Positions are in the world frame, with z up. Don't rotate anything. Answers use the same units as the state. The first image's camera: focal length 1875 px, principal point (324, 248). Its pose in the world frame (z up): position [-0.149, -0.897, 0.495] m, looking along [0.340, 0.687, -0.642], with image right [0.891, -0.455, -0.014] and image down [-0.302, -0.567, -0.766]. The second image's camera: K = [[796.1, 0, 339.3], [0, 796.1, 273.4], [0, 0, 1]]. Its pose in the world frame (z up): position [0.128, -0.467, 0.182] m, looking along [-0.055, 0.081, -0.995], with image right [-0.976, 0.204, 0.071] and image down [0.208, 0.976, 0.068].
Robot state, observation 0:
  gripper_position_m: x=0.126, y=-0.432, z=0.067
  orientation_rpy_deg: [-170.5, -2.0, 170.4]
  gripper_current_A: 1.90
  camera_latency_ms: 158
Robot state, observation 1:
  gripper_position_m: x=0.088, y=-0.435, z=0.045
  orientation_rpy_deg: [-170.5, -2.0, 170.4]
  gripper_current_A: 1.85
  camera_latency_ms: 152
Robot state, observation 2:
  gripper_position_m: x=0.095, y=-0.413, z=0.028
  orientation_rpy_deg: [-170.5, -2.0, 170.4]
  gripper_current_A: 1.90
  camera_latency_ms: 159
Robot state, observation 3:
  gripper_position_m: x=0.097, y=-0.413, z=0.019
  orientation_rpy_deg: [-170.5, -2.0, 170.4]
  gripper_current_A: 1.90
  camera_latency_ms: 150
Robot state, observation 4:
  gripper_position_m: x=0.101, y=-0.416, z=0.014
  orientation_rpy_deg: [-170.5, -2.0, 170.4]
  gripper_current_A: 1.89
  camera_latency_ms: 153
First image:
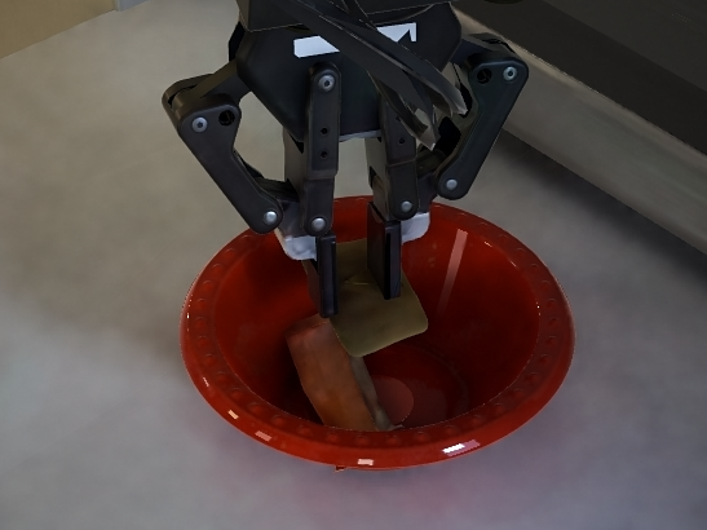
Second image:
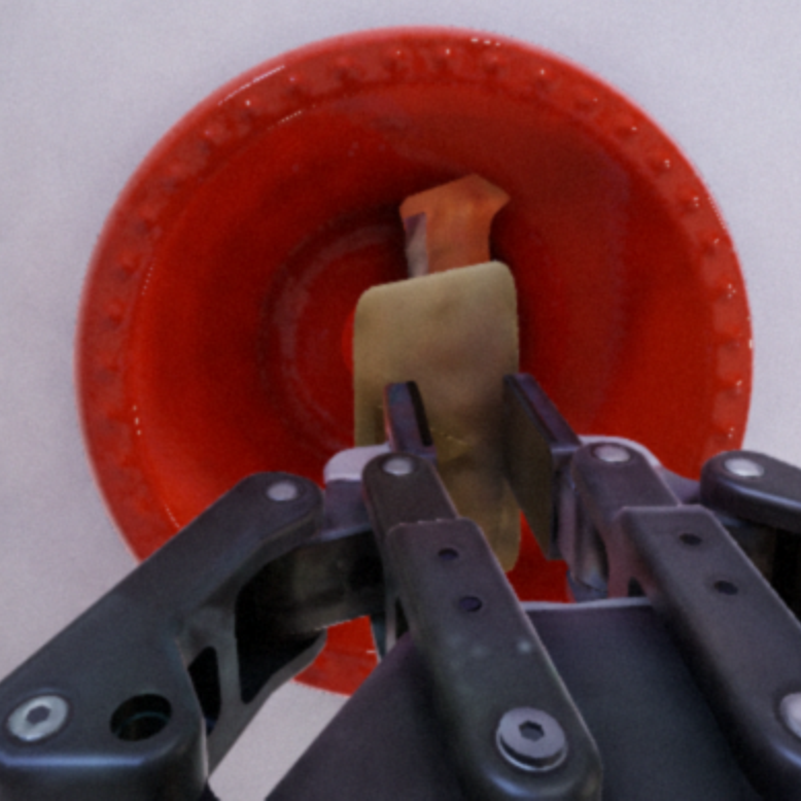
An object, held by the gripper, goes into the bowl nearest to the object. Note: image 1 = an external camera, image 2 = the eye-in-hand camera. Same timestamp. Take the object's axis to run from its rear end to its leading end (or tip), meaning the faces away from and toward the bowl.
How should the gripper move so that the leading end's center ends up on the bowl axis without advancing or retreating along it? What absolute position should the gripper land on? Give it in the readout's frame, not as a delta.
x=0.101, y=-0.426, z=0.014
